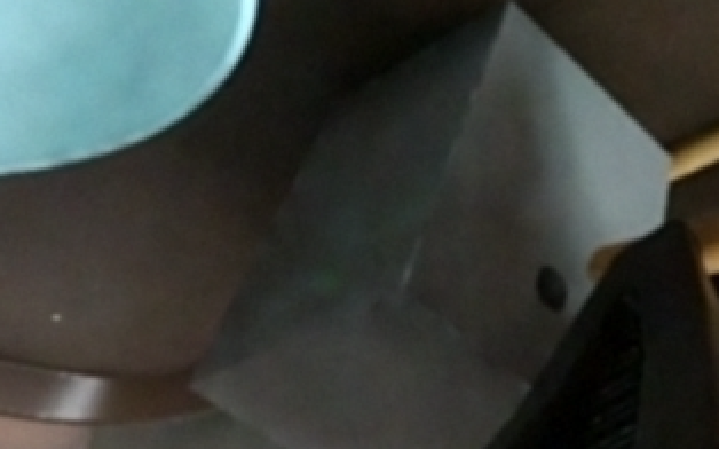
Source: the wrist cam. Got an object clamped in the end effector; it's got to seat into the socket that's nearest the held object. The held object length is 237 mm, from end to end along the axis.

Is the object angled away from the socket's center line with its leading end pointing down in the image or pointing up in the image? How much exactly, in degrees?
Up, 6 deg
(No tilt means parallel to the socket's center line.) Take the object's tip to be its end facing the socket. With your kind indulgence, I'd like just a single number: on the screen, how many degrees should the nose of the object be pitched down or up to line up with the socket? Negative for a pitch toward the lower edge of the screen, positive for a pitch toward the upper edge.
-6°
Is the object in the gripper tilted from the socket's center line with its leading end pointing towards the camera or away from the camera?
Away
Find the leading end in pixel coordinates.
(600, 269)
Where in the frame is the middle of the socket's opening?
(551, 288)
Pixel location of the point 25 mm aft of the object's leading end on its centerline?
(697, 248)
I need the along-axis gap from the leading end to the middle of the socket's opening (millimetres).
12.0 mm
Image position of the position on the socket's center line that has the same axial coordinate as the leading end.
(601, 268)
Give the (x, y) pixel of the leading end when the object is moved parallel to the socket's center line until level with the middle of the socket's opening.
(551, 290)
